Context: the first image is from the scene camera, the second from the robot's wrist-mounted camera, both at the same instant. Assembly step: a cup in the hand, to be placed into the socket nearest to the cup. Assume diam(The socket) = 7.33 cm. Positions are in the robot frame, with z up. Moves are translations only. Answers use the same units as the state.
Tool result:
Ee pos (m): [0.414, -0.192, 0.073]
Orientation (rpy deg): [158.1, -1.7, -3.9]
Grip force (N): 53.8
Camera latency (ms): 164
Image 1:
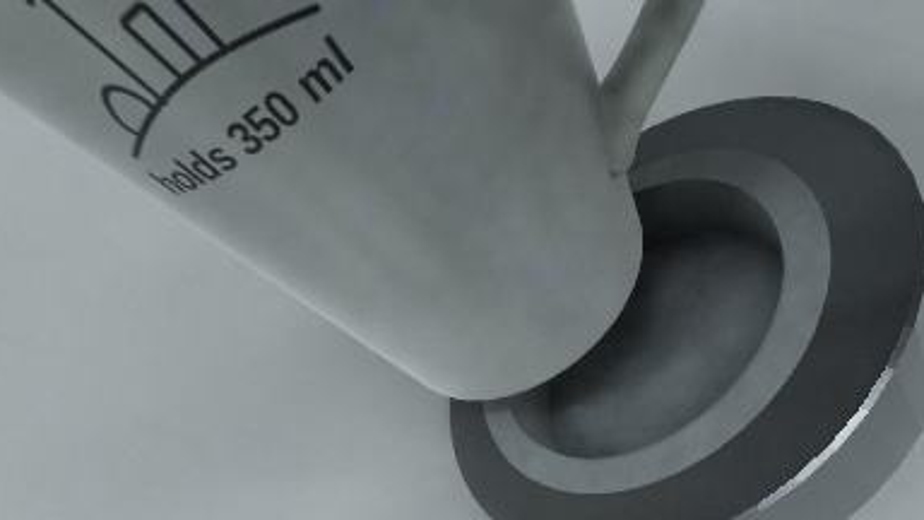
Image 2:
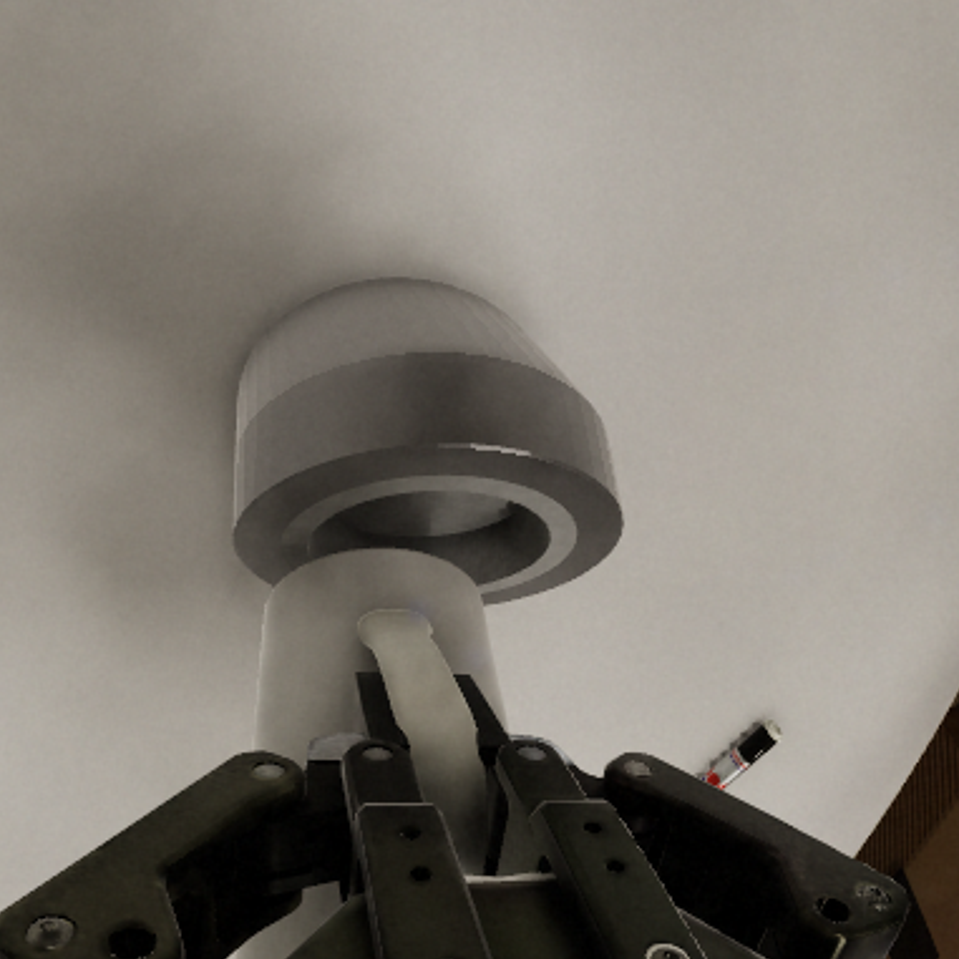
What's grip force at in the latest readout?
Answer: 53.8 N
